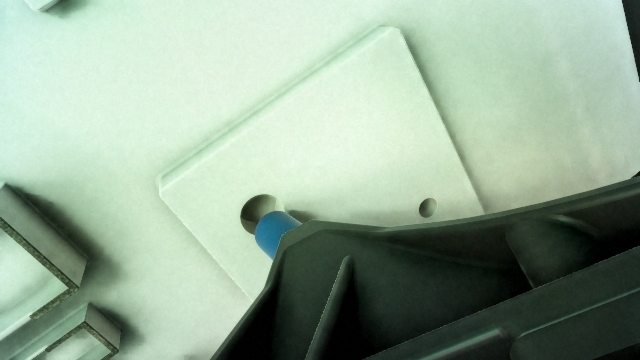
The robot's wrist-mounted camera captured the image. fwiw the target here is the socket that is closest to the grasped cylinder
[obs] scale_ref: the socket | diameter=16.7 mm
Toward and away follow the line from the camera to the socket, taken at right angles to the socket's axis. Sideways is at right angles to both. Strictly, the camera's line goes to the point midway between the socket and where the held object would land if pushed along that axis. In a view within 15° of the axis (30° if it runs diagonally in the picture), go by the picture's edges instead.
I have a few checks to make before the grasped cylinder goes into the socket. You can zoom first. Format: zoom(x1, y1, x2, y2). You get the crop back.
zoom(210, 180, 310, 280)
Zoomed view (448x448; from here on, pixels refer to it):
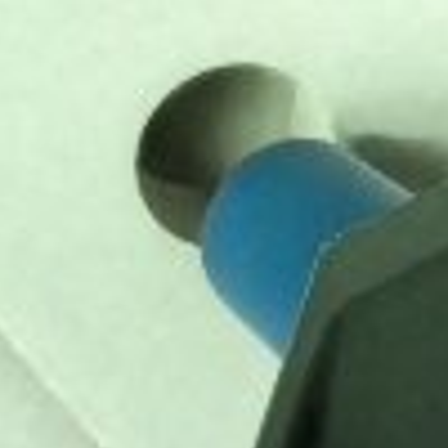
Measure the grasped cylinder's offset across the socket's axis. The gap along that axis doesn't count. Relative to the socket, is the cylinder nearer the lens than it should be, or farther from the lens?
Farther
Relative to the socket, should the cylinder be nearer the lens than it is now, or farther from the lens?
Nearer
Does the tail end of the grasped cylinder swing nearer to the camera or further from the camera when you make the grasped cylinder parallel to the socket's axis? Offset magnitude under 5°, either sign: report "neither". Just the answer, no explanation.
neither
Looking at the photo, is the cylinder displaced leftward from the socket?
No
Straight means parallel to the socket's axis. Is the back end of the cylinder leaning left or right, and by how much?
Right, 9°
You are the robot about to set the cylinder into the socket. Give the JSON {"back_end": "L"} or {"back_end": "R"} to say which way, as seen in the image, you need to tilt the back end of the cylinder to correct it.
{"back_end": "L"}
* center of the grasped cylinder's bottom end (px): (291, 231)
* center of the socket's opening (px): (236, 158)
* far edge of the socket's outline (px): (280, 235)
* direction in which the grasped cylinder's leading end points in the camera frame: [-0.45, -0.19, 0.87]
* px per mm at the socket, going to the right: 11.9
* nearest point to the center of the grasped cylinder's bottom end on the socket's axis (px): (260, 201)
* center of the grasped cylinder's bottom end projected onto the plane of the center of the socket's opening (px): (266, 188)
